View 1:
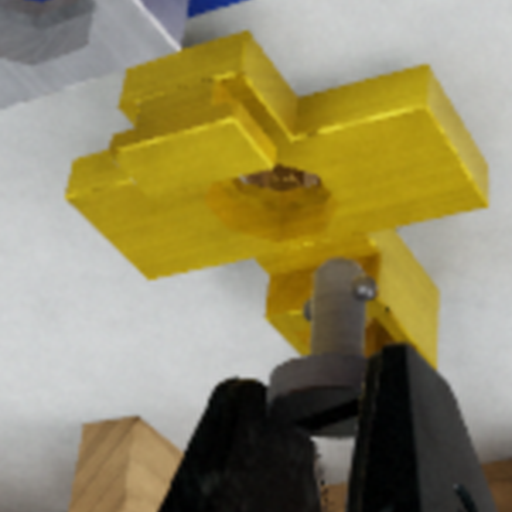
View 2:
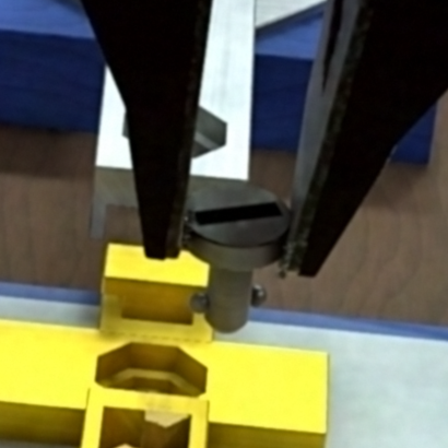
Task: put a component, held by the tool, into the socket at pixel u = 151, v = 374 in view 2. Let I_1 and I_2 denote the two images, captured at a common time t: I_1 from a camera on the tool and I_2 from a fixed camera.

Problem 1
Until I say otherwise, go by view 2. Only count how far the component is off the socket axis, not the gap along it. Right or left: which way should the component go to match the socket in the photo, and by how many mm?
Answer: Left, 9.1 mm
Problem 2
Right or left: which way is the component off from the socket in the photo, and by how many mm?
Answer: Right, 9.1 mm
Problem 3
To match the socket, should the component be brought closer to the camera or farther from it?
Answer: Farther
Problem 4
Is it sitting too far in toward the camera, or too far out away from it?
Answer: Too far in toward the camera
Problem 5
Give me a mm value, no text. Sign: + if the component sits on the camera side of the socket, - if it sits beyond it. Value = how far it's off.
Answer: 1.4
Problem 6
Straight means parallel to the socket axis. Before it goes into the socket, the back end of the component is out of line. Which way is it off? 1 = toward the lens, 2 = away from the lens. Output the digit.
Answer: 1
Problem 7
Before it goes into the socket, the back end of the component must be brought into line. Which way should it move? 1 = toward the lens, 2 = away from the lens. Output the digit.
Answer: 2
